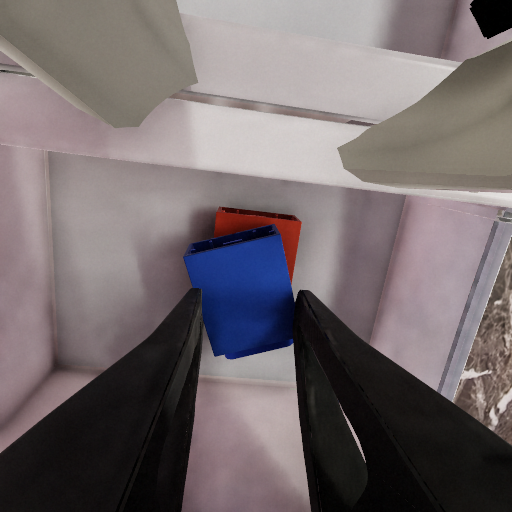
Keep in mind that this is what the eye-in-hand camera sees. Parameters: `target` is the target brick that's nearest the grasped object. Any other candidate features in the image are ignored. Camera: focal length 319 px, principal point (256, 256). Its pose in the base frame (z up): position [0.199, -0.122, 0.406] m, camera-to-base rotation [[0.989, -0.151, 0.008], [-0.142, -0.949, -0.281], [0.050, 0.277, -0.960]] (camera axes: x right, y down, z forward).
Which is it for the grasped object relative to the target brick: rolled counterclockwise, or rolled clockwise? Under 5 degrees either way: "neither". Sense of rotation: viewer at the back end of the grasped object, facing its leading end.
Counterclockwise
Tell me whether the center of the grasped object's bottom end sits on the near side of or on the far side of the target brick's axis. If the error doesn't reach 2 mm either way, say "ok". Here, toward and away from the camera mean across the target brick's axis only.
Far side
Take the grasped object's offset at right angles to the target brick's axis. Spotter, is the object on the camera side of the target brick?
No
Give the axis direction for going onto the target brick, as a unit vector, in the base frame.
[0.00, 0.00, -1.00]
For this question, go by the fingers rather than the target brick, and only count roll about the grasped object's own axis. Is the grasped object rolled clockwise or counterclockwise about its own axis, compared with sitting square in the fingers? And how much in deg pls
Counterclockwise, 15 degrees
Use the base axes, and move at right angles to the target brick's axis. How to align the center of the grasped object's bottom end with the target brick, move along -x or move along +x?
+x
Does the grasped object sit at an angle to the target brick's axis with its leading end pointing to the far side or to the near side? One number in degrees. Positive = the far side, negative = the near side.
-2
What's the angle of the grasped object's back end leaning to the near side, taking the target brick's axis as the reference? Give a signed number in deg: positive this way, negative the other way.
-2
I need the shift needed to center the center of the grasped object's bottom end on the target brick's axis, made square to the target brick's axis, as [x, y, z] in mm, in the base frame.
[4.2, 4.7, 0.0]
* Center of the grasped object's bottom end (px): (244, 281)
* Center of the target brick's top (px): (253, 266)
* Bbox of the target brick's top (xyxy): [206, 211, 302, 316]
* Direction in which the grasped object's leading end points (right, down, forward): [-0.06, -0.30, 0.95]
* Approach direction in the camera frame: [-0.05, -0.28, 0.96]
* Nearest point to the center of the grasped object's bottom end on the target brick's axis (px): (253, 267)
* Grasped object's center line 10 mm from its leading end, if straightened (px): (244, 291)
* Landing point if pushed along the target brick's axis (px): (244, 279)
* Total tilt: 2 degrees
